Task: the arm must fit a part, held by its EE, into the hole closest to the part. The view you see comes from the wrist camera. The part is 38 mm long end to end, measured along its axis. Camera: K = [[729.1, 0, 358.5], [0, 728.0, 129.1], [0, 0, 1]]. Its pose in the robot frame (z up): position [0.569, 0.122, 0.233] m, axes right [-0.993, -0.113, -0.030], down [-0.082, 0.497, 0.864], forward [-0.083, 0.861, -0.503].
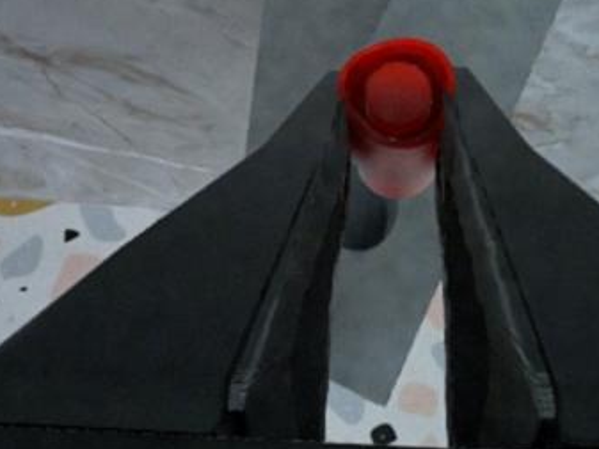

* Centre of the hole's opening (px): (355, 206)
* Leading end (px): (397, 159)
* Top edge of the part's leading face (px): (396, 121)
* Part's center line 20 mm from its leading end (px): (397, 127)
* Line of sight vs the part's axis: 15°
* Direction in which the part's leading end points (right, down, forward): [0.05, 0.31, 0.95]
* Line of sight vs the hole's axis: 13°
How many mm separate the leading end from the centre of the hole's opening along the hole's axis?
Unclear when looking along the axis: probably 32 to 51 mm. A look from the side would help.
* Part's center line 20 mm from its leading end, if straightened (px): (418, 128)
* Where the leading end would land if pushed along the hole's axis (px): (369, 200)
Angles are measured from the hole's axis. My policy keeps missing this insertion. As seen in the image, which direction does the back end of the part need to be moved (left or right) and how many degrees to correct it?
Right, 10 degrees
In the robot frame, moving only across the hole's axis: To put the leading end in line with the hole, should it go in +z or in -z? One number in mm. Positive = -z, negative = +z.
-2
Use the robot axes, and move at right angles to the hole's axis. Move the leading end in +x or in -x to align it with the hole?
+x
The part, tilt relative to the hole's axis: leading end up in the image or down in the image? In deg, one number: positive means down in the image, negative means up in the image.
0
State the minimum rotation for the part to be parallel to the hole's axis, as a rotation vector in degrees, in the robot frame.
[0, -2, -10]
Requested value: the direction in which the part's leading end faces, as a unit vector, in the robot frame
[-0.15, 0.96, -0.22]
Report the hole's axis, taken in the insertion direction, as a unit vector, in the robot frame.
[0.02, 0.98, -0.22]
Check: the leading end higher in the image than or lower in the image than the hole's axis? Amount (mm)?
2 mm higher
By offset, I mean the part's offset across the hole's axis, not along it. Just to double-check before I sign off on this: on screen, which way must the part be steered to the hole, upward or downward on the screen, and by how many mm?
Downward, 2 mm
